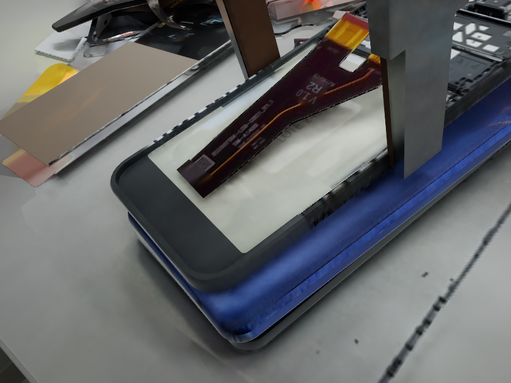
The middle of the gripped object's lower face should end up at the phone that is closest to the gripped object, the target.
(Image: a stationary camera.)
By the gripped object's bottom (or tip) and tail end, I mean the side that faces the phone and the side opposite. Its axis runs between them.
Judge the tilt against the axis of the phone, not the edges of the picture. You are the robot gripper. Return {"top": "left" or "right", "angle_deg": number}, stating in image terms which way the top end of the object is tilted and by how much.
{"top": "left", "angle_deg": 2.7}
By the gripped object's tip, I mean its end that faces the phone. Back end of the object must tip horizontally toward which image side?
Right
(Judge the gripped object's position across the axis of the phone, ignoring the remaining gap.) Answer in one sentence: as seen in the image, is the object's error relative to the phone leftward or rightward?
Its error is leftward.
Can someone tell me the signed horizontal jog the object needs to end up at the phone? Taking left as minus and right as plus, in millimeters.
+5.3 mm
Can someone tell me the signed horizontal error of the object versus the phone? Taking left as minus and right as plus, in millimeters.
-5.3 mm
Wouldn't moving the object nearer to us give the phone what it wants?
Yes
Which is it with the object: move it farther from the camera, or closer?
Move it closer to the camera, 7.5 mm.
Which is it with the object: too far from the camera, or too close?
Too far from the camera, 7.5 mm.
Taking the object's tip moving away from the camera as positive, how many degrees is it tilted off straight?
3.4°
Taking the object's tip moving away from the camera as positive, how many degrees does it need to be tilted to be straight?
-3.4°
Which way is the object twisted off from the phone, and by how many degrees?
Clockwise, 1.6°
